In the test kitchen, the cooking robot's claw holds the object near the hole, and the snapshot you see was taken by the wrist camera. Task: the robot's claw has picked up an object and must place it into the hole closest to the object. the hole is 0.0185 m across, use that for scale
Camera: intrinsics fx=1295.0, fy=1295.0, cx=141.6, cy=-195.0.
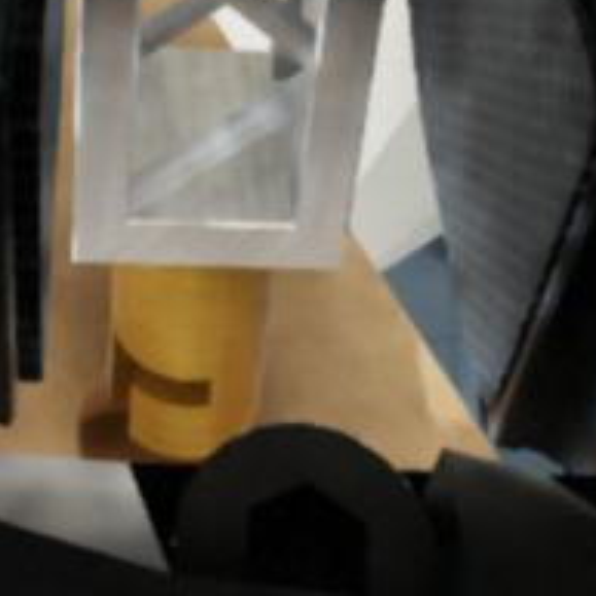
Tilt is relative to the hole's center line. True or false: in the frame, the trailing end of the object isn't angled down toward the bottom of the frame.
True
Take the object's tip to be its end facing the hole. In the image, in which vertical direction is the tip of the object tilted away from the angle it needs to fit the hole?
Down
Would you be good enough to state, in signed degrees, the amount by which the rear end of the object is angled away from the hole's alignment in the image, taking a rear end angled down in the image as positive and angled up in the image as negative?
-11°
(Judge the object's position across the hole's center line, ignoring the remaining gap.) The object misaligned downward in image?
No
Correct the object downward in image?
Yes
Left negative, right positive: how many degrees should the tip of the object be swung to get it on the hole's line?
-13°
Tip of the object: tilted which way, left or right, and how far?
13° to the right
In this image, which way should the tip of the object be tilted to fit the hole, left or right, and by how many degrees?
Left, 13 degrees
